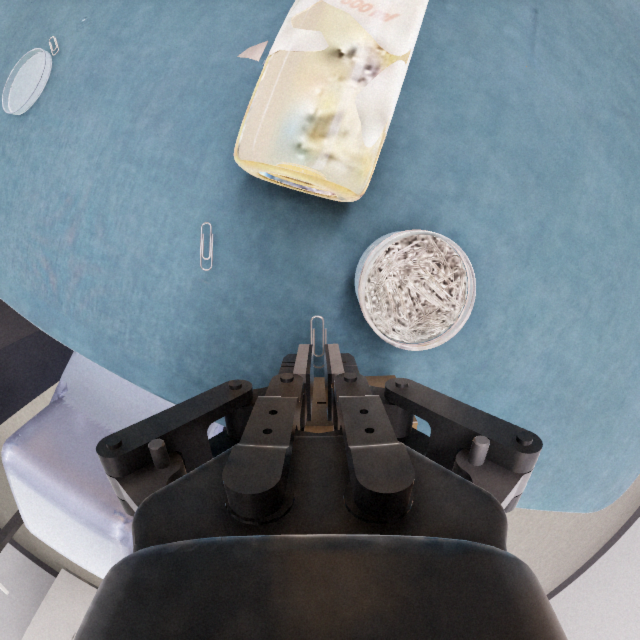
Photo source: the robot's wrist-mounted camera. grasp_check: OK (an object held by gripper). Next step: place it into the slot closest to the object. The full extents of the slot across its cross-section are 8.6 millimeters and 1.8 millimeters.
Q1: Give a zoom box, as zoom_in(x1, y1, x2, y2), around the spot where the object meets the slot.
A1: zoom_in(260, 290, 380, 410)
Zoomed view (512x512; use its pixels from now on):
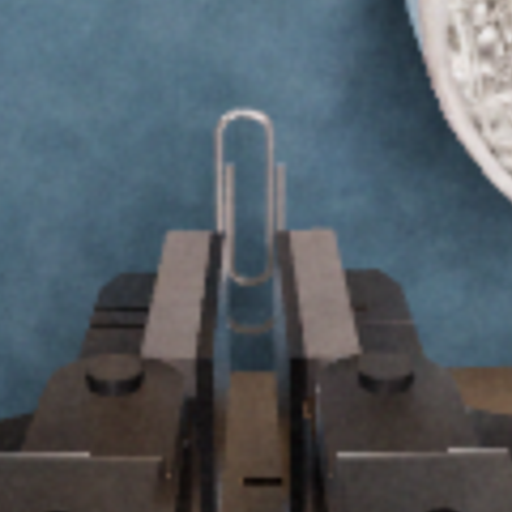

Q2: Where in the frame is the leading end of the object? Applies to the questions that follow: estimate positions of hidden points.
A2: (251, 333)

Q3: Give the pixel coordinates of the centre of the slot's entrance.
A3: (274, 481)

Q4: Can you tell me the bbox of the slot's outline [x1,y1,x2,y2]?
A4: [240, 477, 308, 485]

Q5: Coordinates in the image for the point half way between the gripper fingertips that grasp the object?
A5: (250, 332)

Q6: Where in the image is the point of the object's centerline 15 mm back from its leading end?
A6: (250, 219)

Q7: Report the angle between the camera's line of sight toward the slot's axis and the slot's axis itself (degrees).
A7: 59

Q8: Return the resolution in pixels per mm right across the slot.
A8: 8.0

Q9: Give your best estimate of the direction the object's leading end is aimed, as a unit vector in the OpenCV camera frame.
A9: [0.01, 0.94, 0.35]

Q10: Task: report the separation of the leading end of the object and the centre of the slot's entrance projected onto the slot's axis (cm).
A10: 2.04

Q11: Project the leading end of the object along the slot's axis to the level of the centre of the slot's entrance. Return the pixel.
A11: (254, 479)

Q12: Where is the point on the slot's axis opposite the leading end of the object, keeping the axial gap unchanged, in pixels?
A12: (272, 334)

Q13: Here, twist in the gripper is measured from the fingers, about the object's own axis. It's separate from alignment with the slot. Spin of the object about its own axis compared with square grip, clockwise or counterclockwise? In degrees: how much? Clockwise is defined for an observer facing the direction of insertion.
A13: Can't tell exactly from this view: probably between 16 degrees clockwise and 14 degrees counterclockwise. I'd look again from closer, or from another side.

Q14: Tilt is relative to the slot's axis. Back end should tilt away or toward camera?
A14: away

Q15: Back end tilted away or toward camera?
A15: toward

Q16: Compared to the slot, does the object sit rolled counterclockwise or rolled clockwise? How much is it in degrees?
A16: Can't tell exactly from this view: probably between 26 degrees clockwise and 5 degrees counterclockwise. I'd look again from closer, or from another side.
